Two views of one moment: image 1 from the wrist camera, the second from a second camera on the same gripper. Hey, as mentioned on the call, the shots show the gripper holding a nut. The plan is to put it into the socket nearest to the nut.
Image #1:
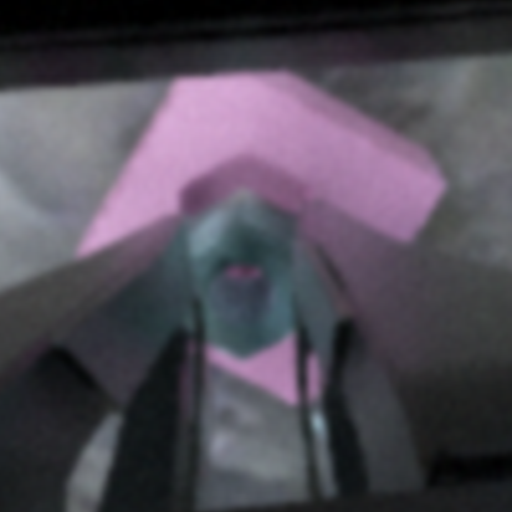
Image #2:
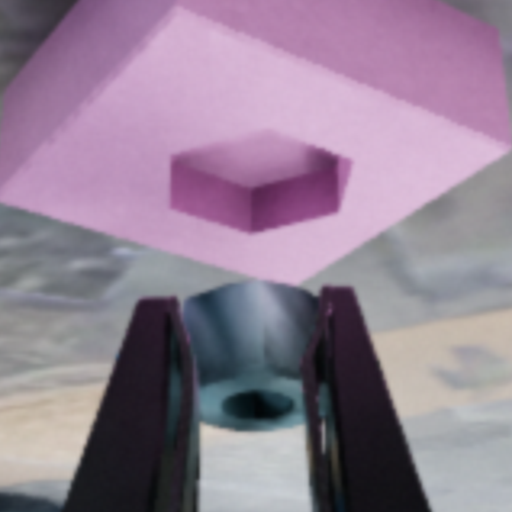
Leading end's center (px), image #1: (244, 250)
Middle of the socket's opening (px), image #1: (244, 225)
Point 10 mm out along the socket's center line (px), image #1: (244, 257)
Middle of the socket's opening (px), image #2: (258, 185)
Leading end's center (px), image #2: (256, 313)
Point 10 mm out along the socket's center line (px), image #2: (258, 263)
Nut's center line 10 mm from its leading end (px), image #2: (257, 396)
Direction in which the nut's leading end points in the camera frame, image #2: [-0.04, -0.86, 0.51]
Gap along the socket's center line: 14.6 mm
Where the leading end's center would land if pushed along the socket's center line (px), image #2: (256, 199)
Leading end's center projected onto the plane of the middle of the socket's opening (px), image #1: (245, 205)
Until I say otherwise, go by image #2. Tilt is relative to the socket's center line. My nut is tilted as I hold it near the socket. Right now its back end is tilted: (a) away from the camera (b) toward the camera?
b
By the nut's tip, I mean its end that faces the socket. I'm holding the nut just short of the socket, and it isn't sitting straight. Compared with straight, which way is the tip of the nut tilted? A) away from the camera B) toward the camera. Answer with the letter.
A
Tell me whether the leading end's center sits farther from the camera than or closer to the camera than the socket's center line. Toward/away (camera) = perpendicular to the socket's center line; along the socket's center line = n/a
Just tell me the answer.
Farther
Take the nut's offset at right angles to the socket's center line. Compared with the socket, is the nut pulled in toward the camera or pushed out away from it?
Pushed out
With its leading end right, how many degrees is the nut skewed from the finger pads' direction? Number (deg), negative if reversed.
-1
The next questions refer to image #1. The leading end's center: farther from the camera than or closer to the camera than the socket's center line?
Closer
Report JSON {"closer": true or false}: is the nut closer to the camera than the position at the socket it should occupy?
{"closer": true}
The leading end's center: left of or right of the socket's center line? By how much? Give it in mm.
0.0 mm
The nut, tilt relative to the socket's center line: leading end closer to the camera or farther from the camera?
Closer
